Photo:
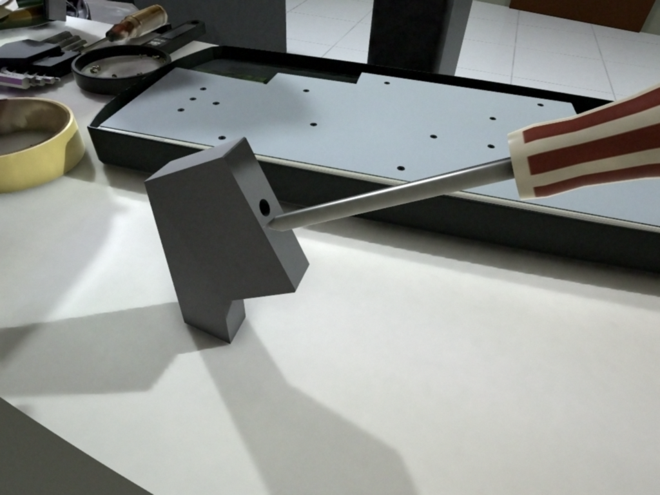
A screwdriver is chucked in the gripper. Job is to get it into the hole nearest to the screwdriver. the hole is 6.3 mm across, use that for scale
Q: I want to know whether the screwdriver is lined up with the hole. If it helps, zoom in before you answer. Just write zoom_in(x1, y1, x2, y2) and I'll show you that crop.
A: zoom_in(200, 160, 340, 300)
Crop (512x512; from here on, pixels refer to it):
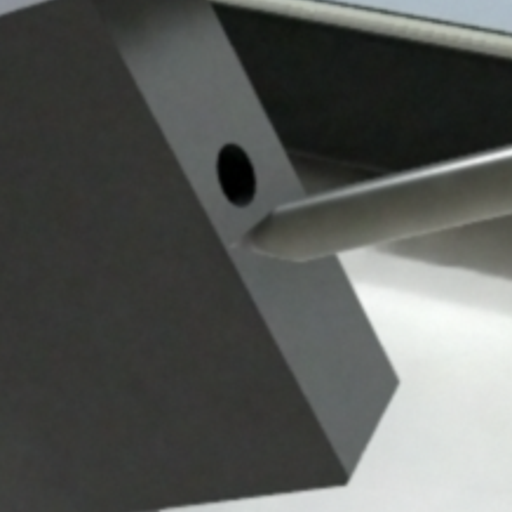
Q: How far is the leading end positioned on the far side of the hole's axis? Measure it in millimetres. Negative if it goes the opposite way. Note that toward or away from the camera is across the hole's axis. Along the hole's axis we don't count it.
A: -6.9
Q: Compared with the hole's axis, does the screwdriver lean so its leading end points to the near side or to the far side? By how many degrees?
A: Far side, 1°
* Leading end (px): (230, 246)
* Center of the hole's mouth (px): (236, 175)
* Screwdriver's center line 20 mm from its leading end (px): (416, 202)
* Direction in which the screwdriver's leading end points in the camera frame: [-0.87, 0.17, 0.46]
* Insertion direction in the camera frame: [-0.89, 0.15, 0.44]
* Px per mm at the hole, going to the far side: 5.8
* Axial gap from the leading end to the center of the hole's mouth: 2.0 mm
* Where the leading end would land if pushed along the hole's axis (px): (212, 250)
